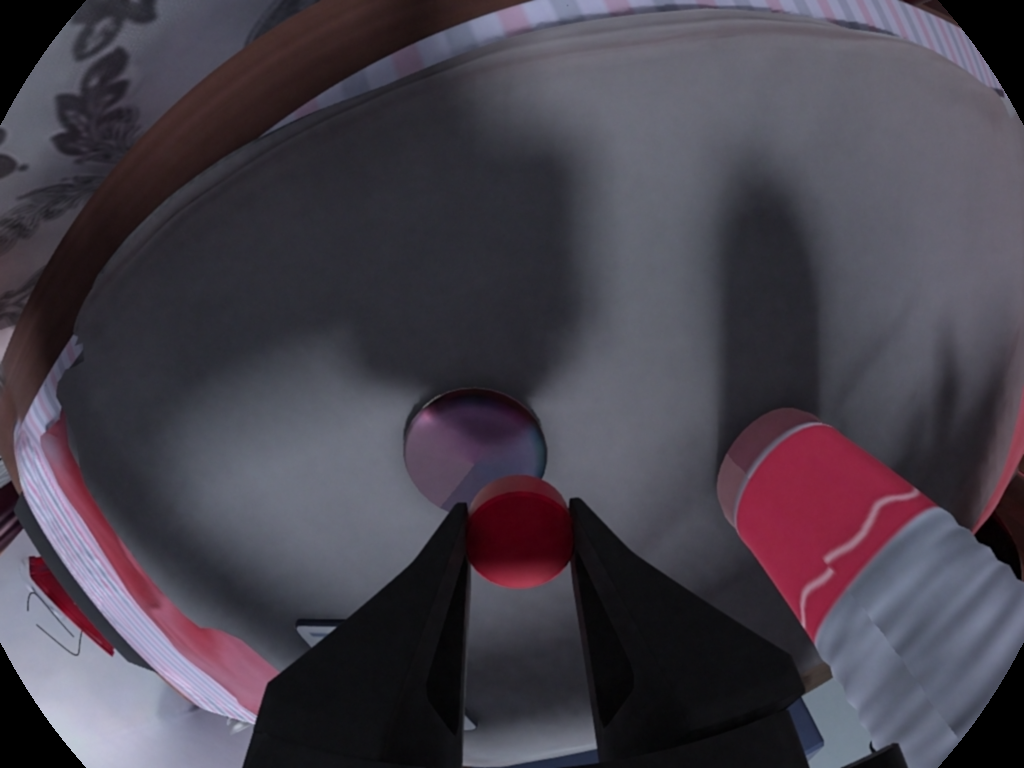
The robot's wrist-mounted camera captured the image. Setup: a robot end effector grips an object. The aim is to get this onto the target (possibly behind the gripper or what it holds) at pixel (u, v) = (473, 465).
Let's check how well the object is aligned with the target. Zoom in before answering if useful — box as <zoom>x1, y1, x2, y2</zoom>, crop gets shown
<zoom>390, 330, 720, 660</zoom>
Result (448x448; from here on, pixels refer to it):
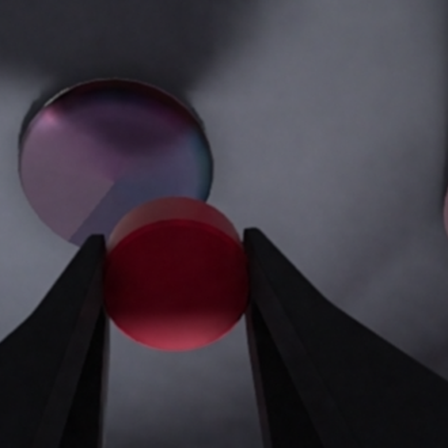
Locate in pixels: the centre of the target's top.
(112, 183)
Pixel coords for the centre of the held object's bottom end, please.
(174, 260)
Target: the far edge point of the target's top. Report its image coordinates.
(111, 256)
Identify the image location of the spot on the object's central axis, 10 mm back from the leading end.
(176, 281)
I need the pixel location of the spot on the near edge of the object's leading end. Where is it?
(179, 196)
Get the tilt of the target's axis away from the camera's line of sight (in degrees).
31°
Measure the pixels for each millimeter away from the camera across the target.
3.2
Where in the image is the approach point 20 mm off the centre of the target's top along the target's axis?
(106, 225)
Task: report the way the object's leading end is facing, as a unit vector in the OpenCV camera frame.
[-0.01, -0.10, 1.00]
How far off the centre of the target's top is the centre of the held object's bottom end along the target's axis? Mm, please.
33 mm
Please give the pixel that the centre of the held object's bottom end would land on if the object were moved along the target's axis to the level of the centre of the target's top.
(170, 183)
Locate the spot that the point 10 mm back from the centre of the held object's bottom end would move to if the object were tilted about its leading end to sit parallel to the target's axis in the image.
(176, 290)
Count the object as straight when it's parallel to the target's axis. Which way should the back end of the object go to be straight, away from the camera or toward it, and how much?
Away from the camera, 13 degrees.
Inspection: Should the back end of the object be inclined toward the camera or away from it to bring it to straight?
The back end should be inclined 13° away from the camera.
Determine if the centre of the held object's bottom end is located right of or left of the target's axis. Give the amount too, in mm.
right, 16 mm
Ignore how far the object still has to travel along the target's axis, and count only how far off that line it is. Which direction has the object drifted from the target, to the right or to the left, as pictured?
It has drifted to the right.
